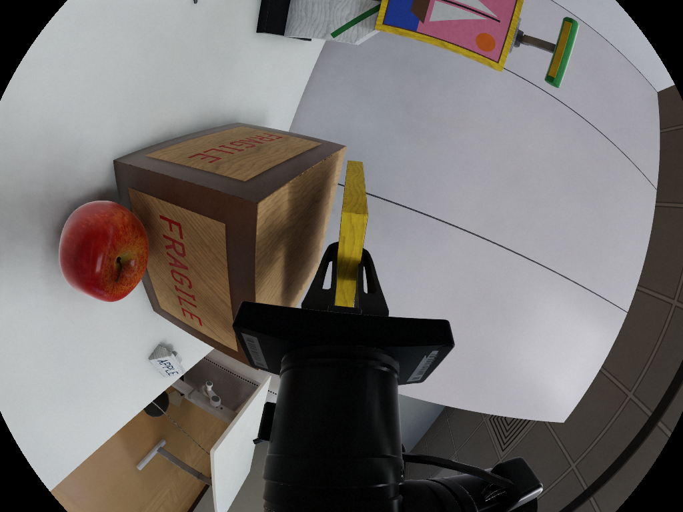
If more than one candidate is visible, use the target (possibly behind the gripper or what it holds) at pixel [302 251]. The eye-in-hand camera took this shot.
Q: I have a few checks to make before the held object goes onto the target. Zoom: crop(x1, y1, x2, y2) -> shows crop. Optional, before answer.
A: crop(90, 102, 500, 512)
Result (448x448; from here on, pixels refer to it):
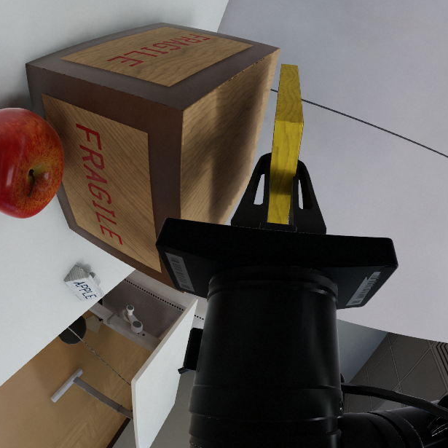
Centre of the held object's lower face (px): (270, 174)
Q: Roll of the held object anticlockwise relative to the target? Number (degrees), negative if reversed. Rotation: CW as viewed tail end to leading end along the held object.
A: -1
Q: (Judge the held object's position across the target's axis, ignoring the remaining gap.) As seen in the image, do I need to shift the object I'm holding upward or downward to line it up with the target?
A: downward
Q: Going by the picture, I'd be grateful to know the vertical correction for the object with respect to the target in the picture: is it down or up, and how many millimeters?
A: Down, 2.1 mm
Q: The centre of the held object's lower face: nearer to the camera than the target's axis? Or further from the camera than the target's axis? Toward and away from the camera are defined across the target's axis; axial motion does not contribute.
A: Nearer
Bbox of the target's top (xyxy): [184, 47, 280, 294]
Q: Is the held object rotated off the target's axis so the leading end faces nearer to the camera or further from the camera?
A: Nearer
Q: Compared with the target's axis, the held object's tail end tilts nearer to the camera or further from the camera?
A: Further
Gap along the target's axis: 40.9 mm
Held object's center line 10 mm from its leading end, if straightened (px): (280, 178)
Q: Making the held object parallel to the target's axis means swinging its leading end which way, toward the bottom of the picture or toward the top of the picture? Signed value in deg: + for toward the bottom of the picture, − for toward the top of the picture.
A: -14
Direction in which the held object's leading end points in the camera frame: [-0.99, -0.10, -0.01]
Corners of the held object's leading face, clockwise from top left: (281, 63), (268, 198), (258, 287), (274, 120)
